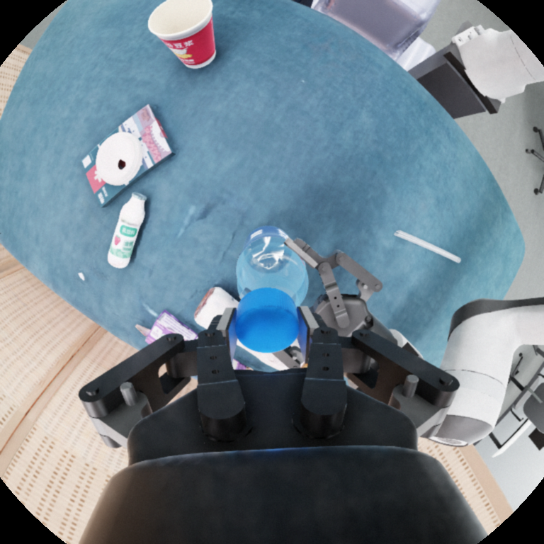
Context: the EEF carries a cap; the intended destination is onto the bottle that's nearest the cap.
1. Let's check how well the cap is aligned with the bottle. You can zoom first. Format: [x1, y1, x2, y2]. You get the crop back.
[190, 250, 300, 360]
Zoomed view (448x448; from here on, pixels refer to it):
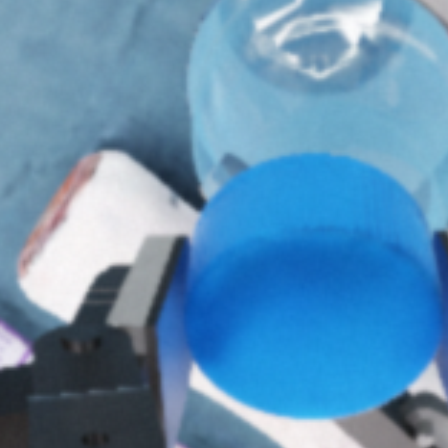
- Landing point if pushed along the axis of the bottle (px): [310, 239]
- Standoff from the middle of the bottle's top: 5.6 mm
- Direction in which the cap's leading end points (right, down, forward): [-0.04, -0.47, 0.88]
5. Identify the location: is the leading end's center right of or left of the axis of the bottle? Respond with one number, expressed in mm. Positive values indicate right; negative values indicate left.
-7.2
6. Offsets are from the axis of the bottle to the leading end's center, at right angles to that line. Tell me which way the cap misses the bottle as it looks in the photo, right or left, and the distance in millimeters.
Left, 7.2 millimeters
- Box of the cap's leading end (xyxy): [191, 152, 431, 343]
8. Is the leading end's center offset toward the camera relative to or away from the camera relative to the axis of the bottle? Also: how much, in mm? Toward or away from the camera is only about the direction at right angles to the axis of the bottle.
Toward, 0.8 mm
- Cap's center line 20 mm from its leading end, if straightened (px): [316, 319]
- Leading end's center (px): [311, 254]
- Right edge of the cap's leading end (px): [431, 243]
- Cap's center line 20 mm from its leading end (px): [314, 335]
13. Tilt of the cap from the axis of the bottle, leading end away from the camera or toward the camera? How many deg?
Toward, 9°
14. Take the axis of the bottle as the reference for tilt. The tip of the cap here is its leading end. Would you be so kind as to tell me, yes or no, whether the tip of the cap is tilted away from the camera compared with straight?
No
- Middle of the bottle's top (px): [352, 238]
